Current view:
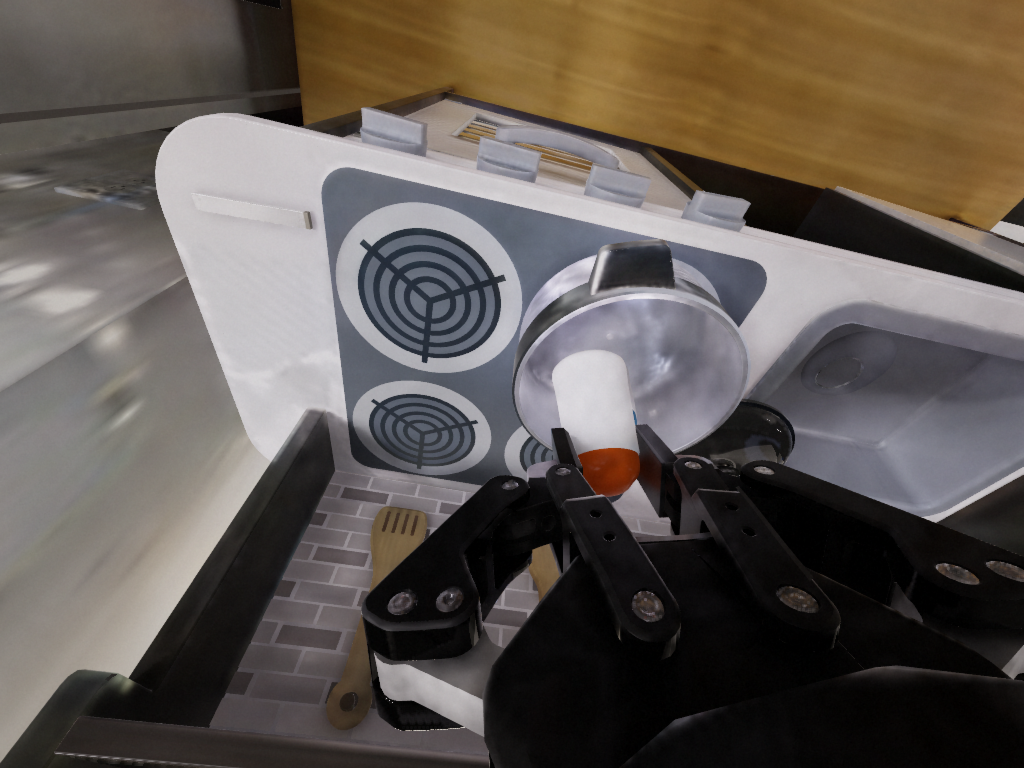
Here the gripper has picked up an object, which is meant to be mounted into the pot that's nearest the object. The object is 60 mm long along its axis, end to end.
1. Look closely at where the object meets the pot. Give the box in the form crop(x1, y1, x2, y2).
crop(270, 0, 890, 620)
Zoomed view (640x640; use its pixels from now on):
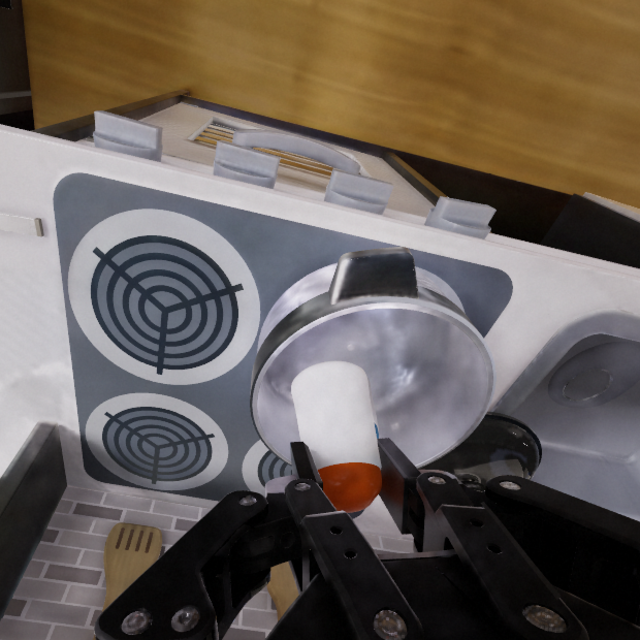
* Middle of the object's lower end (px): (327, 379)
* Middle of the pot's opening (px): (367, 408)
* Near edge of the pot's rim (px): (349, 313)
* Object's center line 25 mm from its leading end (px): (336, 428)
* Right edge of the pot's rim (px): (487, 384)
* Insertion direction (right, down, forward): [0.05, -0.65, 0.76]
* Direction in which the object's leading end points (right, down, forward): [-0.04, -0.86, 0.51]
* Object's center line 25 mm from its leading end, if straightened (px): (333, 417)
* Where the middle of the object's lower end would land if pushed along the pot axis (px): (325, 365)

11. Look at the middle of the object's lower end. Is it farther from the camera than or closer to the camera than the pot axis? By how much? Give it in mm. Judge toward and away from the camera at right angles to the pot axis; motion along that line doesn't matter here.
33.3 mm closer

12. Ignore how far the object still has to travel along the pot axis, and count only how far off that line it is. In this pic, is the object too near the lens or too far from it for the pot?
Too near

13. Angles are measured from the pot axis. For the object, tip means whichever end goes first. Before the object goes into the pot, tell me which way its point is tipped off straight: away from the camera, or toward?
Toward
